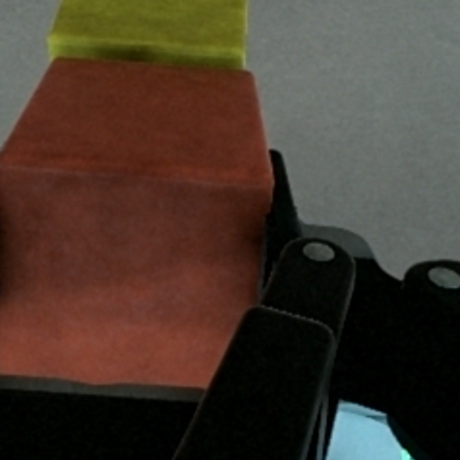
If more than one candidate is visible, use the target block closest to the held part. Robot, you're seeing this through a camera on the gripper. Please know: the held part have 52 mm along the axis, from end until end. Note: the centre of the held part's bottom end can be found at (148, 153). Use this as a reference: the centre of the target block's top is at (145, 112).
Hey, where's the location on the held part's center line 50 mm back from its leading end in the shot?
(128, 283)

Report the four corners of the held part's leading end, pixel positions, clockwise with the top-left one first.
(53, 53), (254, 68), (236, 247), (48, 233)

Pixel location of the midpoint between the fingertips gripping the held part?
(143, 179)

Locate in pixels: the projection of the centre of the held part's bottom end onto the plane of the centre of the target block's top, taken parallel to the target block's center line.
(154, 114)

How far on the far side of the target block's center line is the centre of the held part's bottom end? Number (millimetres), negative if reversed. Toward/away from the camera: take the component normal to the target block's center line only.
0.0

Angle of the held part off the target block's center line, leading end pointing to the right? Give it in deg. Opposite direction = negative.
0

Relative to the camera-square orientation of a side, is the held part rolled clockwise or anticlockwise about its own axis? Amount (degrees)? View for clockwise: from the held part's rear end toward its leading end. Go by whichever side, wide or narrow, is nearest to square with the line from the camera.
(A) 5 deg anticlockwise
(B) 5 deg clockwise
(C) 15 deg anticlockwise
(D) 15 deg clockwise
A

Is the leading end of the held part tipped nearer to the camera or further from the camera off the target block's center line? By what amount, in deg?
Further, 24 deg

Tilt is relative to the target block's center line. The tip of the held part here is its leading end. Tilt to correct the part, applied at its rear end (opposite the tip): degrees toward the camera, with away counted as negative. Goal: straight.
-24°

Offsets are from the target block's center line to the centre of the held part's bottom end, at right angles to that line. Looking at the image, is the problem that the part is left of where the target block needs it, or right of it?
It's right of it.

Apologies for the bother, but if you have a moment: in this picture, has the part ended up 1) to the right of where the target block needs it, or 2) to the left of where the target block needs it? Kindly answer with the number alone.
1
